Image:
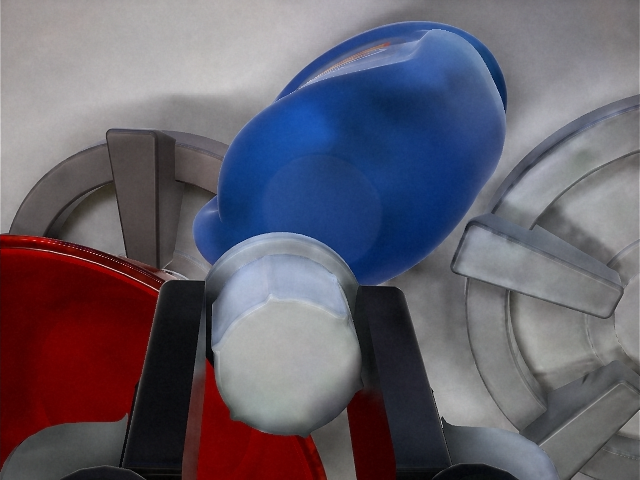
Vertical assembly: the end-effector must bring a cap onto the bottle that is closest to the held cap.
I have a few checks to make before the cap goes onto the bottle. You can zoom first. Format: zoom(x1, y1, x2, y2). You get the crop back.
zoom(140, 110, 510, 480)
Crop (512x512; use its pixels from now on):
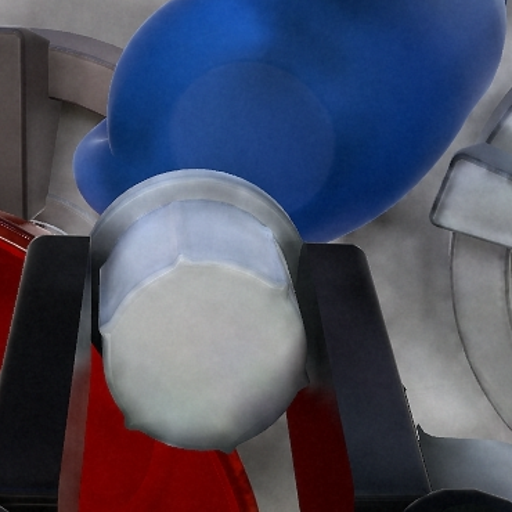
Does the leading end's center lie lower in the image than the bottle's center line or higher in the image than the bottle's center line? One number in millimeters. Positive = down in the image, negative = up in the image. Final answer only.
8
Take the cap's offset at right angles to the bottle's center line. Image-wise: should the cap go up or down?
Up
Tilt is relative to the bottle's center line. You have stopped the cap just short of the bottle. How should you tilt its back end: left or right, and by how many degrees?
Left, 18.6°
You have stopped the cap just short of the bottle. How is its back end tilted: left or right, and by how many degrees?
Right, 18.6°
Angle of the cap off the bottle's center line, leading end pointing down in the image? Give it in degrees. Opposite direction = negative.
7.7
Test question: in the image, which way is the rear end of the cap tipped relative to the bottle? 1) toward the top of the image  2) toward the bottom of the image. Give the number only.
1
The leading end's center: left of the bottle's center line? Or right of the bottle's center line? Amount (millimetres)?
0 mm
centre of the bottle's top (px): [246, 144]
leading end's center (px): [194, 278]
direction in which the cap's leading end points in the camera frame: [-0.10, -0.22, 0.97]
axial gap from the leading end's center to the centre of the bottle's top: 25 mm
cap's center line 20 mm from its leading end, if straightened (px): [137, 366]
